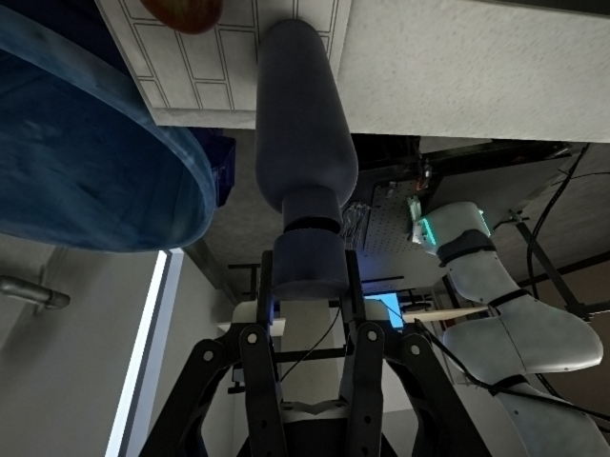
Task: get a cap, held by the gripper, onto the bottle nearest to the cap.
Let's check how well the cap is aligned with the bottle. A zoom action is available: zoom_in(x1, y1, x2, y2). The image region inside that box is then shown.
zoom_in(250, 160, 390, 300)
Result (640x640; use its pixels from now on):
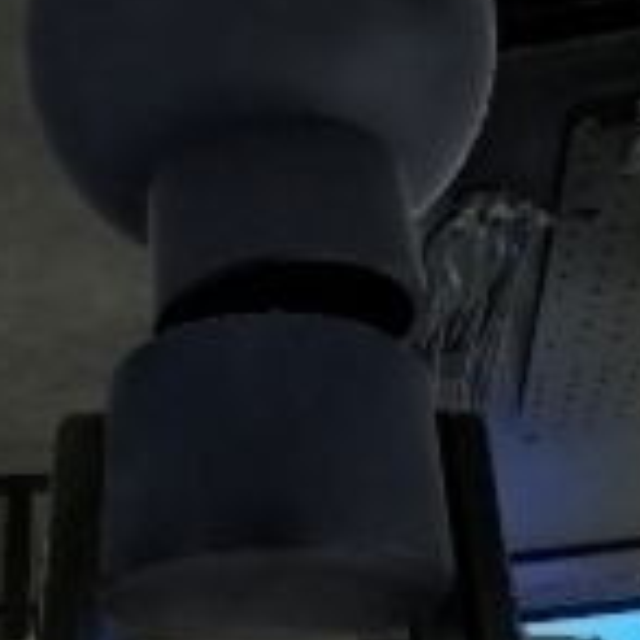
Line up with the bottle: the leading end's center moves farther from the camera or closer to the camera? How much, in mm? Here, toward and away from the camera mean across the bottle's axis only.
3.3 mm closer
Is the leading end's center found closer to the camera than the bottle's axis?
No
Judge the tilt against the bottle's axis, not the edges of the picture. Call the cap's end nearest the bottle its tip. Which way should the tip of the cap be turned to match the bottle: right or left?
Left
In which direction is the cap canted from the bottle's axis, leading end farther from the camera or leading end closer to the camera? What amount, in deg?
1 deg farther
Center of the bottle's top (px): x=292, y=329
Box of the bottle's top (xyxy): [153, 251, 431, 392]
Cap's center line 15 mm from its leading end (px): x=271, y=502
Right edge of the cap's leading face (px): x=431, y=384
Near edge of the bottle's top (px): x=285, y=252
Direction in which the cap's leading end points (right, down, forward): [-0.02, -0.86, 0.52]
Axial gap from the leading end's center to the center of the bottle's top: 7.1 mm
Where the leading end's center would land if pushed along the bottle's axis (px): x=263, y=345
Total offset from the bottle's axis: 5.3 mm
